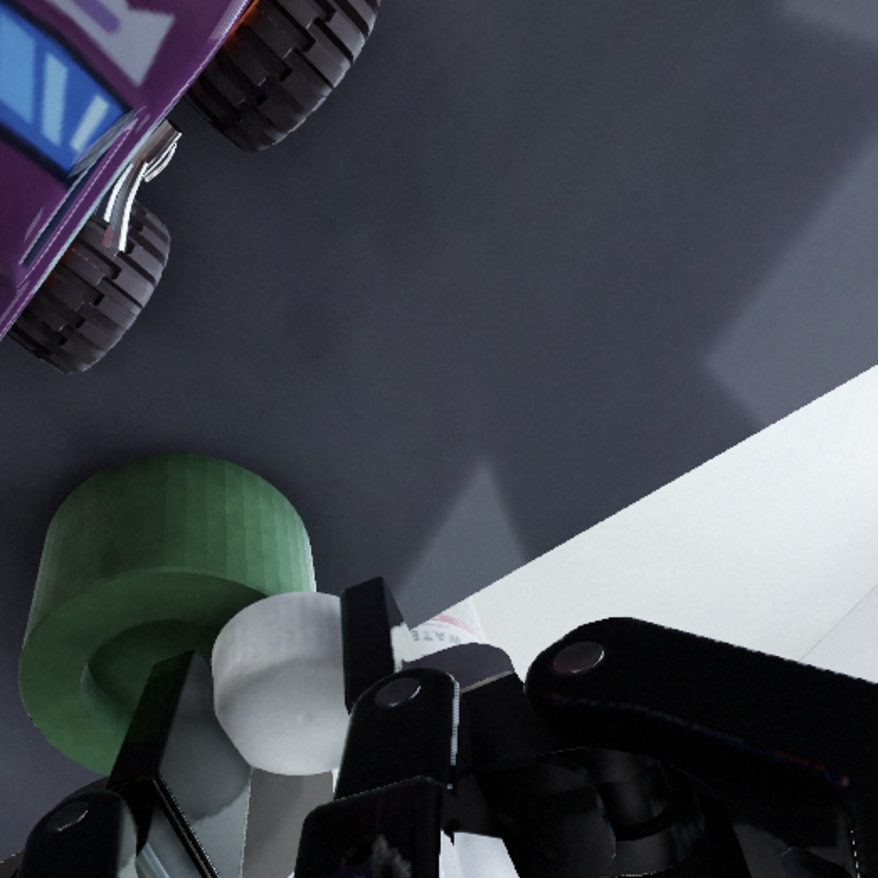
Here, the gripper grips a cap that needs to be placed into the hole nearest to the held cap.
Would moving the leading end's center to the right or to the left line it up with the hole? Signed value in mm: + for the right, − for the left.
-19.8
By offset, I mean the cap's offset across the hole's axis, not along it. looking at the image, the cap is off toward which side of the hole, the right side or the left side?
the right side
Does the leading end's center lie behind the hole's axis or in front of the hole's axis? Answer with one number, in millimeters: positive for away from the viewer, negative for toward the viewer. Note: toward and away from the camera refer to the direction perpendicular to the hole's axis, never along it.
-7.5
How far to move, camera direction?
7.5 mm away from the camera.
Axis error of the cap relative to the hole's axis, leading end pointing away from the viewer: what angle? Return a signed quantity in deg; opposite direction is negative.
0
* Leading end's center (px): (298, 659)
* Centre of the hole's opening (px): (174, 689)
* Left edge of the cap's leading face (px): (211, 662)
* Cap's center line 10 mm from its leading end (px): (303, 705)
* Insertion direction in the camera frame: [-0.07, -0.61, 0.79]
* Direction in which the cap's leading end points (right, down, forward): [-0.08, -0.61, 0.79]
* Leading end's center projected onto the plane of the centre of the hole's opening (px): (297, 650)
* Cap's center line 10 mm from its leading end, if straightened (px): (303, 705)
